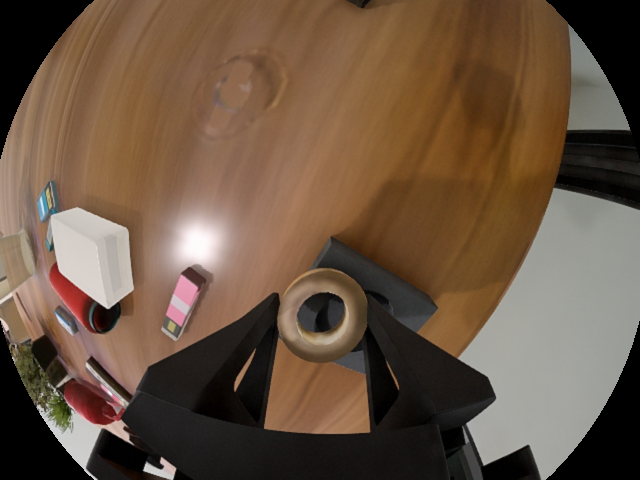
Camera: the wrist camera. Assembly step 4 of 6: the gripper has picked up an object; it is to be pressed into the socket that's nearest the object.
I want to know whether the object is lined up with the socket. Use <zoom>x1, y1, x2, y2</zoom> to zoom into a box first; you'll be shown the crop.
<zoom>180, 130, 450, 400</zoom>
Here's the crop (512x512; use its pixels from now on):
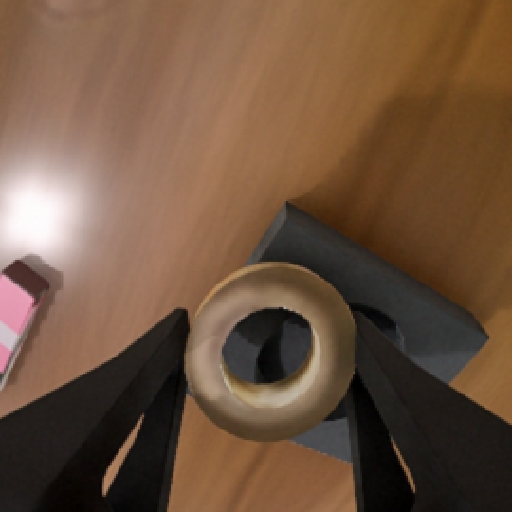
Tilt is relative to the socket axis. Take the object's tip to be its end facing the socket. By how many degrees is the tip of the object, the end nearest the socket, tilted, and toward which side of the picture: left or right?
2° to the left
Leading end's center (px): [265, 341]
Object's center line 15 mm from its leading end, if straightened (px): [263, 375]
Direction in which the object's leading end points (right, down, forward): [0.03, 0.07, 1.00]
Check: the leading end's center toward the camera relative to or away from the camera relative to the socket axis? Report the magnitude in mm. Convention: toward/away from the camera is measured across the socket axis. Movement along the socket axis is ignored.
Toward, 20 mm
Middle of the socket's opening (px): [329, 368]
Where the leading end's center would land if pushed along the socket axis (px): [267, 320]
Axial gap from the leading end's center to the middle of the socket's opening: 12 mm
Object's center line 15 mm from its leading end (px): [264, 355]
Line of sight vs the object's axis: 14 degrees
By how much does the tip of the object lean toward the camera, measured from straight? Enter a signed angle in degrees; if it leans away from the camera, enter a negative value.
-21°
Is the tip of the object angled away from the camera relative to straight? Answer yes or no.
yes
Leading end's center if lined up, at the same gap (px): [333, 391]
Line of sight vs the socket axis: 39 degrees
